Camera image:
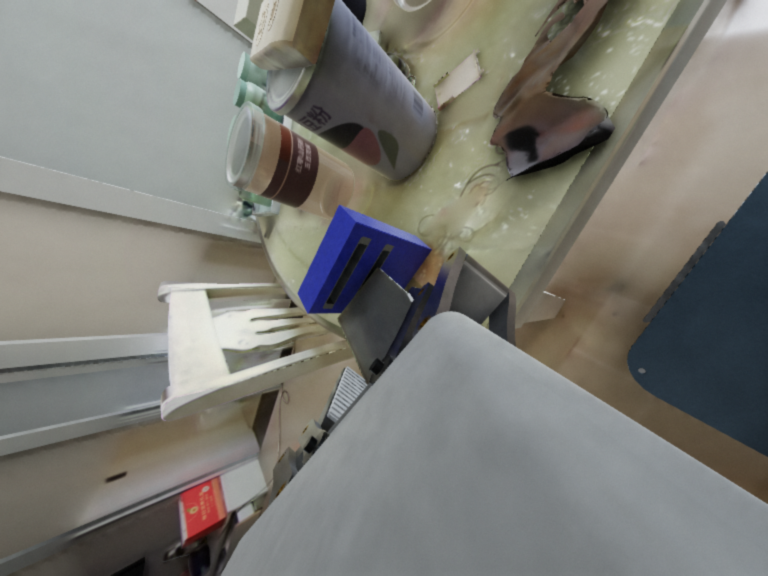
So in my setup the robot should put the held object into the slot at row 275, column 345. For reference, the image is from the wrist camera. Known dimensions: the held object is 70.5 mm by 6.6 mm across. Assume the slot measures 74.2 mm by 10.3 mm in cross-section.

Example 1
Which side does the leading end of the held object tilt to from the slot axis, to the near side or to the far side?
far side

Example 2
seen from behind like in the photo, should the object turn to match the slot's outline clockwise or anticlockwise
anticlockwise

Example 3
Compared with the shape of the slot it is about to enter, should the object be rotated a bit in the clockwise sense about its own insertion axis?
No

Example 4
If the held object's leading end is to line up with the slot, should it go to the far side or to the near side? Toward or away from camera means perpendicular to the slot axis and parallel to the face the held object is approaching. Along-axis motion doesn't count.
near side

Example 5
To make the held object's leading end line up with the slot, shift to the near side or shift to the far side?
near side

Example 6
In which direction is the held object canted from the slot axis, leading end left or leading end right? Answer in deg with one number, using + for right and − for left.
0

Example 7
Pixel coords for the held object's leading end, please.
[358, 294]

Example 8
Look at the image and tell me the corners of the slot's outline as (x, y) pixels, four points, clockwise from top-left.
[358, 243], [367, 245], [333, 303], [325, 303]

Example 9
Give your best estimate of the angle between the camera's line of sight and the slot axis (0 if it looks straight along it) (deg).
48°

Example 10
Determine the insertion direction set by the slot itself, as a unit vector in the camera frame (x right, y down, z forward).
[-0.53, -0.64, 0.56]

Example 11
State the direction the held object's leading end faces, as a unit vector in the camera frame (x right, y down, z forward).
[-0.40, -0.41, 0.82]

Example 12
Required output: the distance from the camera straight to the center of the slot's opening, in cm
23.1 cm

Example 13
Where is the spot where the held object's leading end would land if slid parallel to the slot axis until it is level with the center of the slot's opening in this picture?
[355, 289]
